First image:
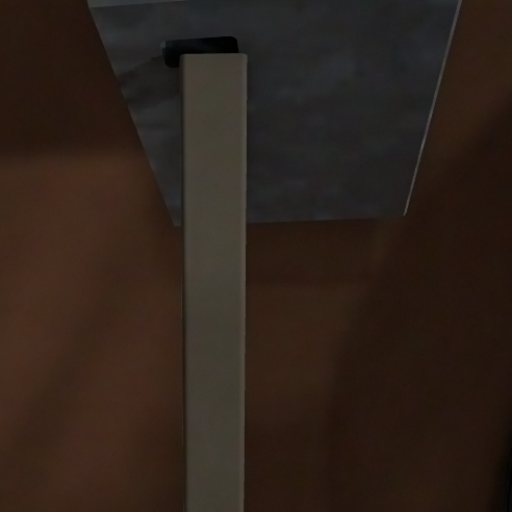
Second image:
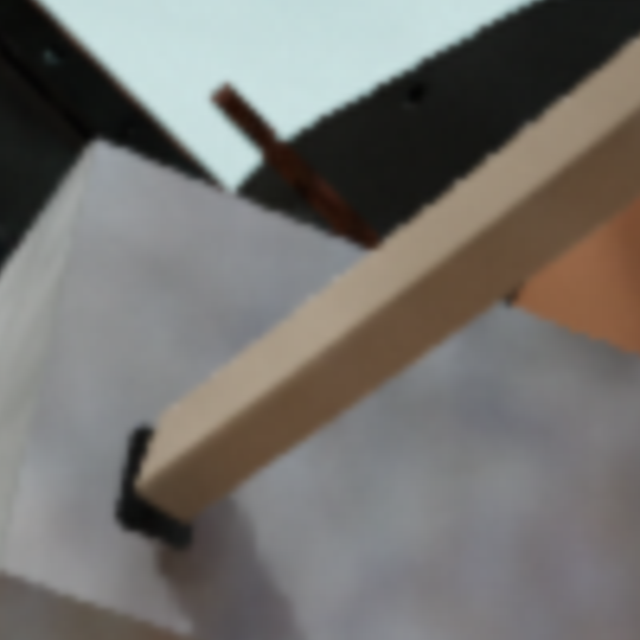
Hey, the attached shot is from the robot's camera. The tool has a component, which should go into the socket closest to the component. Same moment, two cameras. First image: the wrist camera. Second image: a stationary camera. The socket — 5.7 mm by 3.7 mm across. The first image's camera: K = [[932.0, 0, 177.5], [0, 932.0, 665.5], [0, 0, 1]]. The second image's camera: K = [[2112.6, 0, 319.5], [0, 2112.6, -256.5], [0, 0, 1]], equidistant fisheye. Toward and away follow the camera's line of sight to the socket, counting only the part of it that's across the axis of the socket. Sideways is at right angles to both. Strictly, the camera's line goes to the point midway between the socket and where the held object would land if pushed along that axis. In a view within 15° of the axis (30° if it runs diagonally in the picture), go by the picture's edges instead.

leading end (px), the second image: [175, 466]
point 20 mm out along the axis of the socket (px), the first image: [196, 327]
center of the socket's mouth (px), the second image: [161, 486]
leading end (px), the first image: [212, 61]
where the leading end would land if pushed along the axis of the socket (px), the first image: [212, 54]
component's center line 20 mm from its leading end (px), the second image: [449, 264]
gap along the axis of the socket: 1 mm
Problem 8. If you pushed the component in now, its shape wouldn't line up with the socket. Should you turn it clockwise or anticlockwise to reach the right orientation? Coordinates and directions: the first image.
Turn it anticlockwise.
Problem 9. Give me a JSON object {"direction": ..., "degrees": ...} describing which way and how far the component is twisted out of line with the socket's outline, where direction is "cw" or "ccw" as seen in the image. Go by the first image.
{"direction": "cw", "degrees": 8.3}
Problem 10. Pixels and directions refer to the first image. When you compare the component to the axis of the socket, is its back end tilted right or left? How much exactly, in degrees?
1.0° right
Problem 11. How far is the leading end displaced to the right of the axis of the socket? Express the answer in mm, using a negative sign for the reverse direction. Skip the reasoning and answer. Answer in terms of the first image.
+1
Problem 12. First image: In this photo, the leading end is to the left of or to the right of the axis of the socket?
right
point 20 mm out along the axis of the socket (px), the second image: [371, 258]
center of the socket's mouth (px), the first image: [200, 52]
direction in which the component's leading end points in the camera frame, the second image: [-0.58, 0.61, 0.54]
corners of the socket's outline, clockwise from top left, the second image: [133, 421], [206, 448], [189, 552], [113, 525]
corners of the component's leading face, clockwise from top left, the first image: [179, 53], [247, 53], [244, 68], [179, 69]
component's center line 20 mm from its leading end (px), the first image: [213, 341]
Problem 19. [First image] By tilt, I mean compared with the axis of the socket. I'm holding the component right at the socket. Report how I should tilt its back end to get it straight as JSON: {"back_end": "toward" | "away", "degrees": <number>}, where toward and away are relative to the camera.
{"back_end": "toward", "degrees": 8.1}
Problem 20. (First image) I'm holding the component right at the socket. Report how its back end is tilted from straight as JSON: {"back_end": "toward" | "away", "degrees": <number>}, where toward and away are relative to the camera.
{"back_end": "away", "degrees": 8.1}
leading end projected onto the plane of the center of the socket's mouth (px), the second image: [170, 471]
